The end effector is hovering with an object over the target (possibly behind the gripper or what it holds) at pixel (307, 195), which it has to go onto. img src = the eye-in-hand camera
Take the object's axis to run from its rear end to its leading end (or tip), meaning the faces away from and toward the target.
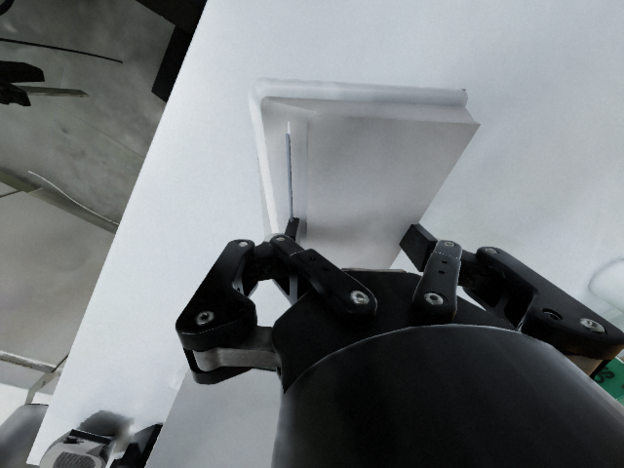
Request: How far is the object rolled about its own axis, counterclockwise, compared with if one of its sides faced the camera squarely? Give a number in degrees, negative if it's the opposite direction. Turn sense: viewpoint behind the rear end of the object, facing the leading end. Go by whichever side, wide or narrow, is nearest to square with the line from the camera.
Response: -10
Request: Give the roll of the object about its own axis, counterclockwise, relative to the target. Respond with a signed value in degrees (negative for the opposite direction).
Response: 0
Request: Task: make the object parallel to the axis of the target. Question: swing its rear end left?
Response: no
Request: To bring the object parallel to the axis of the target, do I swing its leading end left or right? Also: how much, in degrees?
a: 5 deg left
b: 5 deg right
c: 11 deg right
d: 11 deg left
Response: a
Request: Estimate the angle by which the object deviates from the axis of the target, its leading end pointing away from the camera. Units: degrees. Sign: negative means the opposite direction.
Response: -23
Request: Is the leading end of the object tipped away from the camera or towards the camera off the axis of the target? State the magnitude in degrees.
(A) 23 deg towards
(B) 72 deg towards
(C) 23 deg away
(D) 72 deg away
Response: A
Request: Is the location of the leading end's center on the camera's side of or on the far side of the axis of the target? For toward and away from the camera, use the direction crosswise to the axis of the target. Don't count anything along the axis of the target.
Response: camera's side
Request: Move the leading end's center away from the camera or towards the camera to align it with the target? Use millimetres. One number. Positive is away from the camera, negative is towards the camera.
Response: 1.8
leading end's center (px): (335, 213)
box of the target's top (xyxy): [250, 89, 365, 266]
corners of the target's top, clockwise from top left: (250, 89), (365, 92), (344, 266), (266, 265)
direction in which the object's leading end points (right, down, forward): [0.00, -0.80, 0.60]
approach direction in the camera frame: [-0.03, -0.49, 0.87]
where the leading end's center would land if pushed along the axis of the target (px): (328, 189)
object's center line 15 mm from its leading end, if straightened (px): (338, 222)
